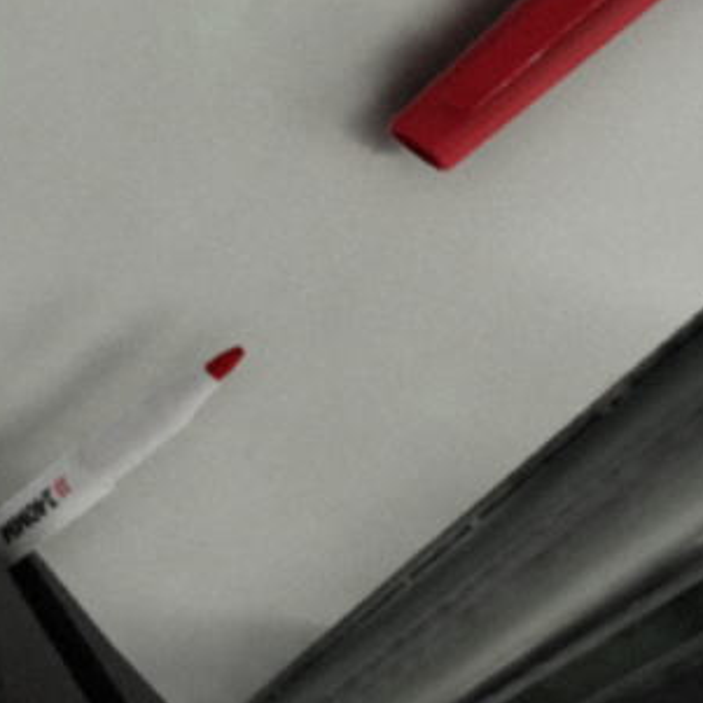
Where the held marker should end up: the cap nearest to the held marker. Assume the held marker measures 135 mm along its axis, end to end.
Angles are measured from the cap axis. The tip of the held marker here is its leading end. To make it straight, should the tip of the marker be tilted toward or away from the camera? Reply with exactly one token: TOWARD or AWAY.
TOWARD
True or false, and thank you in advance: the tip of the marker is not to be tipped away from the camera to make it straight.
True
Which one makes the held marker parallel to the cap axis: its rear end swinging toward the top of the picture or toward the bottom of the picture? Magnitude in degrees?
1° down
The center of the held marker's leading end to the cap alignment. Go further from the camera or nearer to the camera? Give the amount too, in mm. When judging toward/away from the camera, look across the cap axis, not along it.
Can't tell exactly from this view: somewhere between 1 mm nearer and 9 mm further. A closer look or another angle would help.
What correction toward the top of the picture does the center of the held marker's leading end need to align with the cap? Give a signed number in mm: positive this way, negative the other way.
6
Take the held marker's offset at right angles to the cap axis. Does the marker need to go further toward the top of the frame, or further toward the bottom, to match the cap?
Further toward the top
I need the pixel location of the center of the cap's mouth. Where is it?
(416, 149)
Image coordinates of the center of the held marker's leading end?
(242, 348)
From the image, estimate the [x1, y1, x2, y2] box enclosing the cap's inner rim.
[390, 128, 442, 169]
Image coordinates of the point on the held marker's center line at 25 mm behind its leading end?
(134, 434)
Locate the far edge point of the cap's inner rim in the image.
(413, 152)
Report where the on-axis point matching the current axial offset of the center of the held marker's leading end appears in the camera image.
(224, 317)
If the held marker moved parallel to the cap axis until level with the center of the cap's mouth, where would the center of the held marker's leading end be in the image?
(456, 171)
